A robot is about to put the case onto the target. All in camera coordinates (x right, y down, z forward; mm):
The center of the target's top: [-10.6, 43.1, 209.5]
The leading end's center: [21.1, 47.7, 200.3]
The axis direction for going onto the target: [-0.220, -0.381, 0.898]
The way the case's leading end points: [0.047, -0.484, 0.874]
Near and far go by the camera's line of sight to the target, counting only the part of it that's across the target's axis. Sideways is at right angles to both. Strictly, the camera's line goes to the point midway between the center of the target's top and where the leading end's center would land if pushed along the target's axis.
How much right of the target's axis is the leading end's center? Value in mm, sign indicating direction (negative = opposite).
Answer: 26.8
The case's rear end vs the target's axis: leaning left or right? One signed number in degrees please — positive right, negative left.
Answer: -16.5
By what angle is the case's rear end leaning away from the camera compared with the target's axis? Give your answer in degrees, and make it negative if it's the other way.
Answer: 0.6
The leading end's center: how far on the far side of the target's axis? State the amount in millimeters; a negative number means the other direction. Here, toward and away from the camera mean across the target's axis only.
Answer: 10.0
